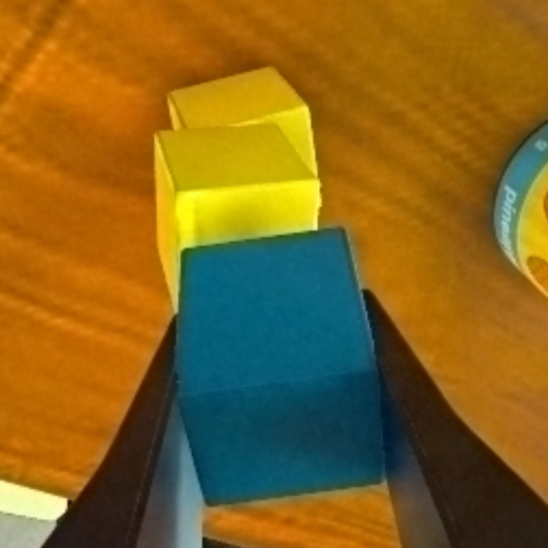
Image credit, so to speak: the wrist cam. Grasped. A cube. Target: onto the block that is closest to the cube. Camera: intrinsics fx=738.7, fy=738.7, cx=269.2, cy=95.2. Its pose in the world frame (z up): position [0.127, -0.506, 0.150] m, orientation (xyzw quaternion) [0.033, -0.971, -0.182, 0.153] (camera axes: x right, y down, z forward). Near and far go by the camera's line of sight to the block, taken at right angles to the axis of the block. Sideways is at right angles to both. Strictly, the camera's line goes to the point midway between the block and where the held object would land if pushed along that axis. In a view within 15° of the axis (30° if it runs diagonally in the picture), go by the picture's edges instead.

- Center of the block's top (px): [249, 254]
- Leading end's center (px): [273, 294]
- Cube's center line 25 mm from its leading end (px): [285, 419]
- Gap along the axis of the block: 13.8 mm
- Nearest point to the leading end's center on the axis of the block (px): [269, 296]
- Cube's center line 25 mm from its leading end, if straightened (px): [321, 394]
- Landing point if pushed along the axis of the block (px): [252, 252]
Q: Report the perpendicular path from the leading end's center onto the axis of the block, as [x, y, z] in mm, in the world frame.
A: [0.7, 0.3, 0.0]
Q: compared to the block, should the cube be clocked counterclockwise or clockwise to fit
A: clockwise
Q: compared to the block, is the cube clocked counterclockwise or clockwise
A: counterclockwise
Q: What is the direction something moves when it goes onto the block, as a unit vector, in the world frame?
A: [0.00, 0.00, -1.00]
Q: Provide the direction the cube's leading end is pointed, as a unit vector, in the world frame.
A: [-0.19, -0.20, -0.96]
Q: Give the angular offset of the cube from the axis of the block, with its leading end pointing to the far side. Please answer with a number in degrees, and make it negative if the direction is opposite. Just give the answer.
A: -5.2
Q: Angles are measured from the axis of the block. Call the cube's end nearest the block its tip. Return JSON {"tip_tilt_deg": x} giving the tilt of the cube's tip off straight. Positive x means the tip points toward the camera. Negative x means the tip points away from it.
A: {"tip_tilt_deg": 5.2}
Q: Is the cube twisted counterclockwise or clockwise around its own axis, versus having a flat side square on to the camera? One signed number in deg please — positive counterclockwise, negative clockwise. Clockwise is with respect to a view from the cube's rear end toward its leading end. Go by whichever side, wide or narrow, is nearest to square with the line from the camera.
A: 3.0
